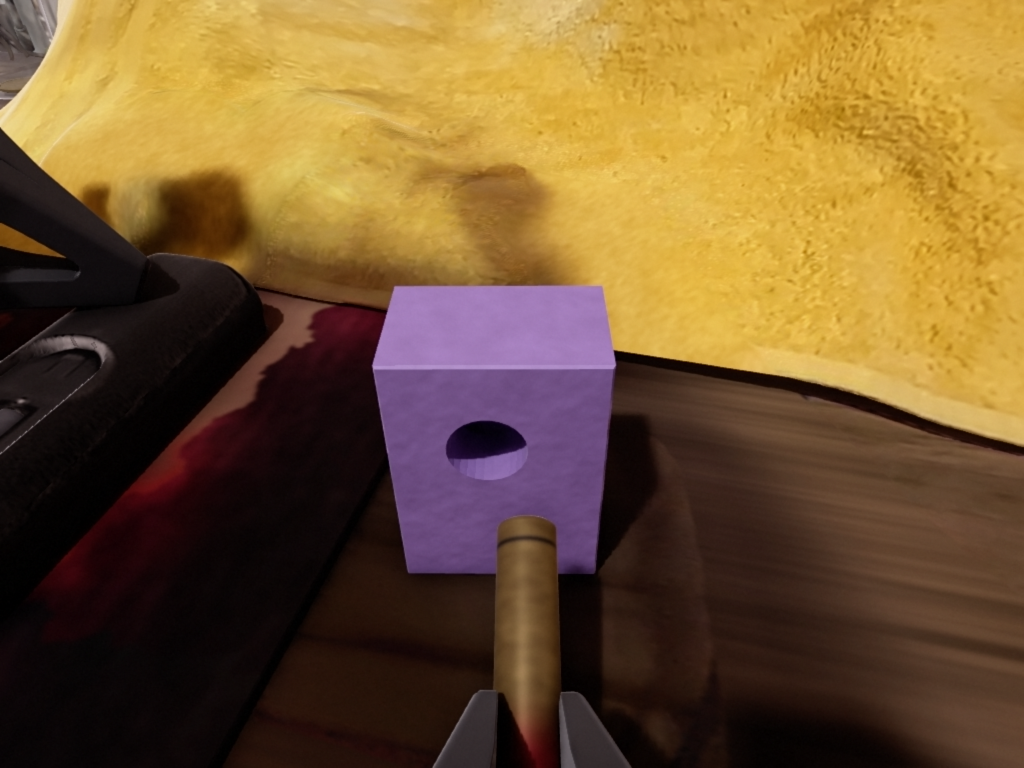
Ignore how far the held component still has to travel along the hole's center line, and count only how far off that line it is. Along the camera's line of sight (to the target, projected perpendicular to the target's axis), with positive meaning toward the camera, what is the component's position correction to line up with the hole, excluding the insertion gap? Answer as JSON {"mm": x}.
{"mm": 1.5}
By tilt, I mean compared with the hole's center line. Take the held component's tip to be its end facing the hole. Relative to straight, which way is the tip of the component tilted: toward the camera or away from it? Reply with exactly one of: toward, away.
toward
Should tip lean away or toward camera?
away
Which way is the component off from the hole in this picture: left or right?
right
